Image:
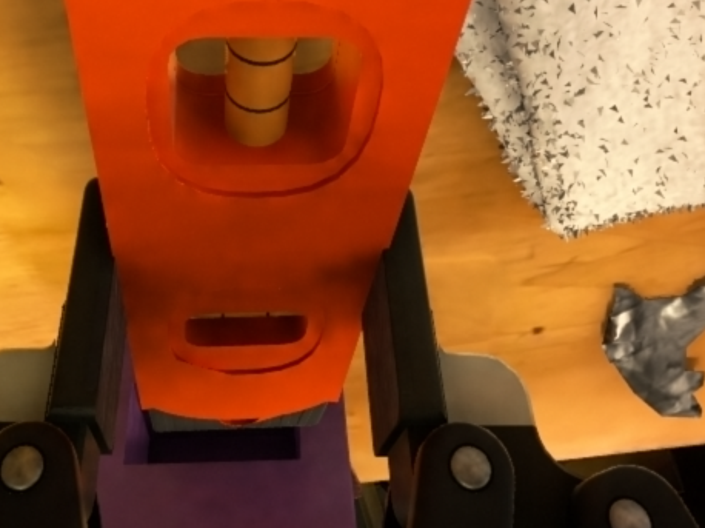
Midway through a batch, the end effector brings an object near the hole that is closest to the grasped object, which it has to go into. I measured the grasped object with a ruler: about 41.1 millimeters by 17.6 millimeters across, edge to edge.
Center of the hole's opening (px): (213, 419)
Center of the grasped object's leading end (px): (236, 412)
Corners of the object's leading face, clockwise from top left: (154, 398), (314, 392), (318, 427), (153, 433)
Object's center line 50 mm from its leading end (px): (242, 319)
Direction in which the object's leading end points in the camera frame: [-0.06, 0.65, 0.76]
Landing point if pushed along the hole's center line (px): (238, 435)
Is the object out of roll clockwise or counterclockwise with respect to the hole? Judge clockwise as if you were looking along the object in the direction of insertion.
Counterclockwise
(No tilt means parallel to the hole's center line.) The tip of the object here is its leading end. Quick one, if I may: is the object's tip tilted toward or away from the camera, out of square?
Away
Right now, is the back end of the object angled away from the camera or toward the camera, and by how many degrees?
Toward the camera, 3 degrees
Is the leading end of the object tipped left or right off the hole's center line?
Left
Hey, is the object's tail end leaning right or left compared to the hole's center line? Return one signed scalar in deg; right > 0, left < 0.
3
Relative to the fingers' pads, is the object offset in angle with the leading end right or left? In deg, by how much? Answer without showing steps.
0 deg
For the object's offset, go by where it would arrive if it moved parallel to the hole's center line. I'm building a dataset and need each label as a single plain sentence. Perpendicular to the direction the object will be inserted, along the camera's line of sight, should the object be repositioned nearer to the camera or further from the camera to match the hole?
It should be repositioned further from the camera.
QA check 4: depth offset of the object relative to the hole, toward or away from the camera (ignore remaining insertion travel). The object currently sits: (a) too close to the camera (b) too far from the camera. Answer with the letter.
a
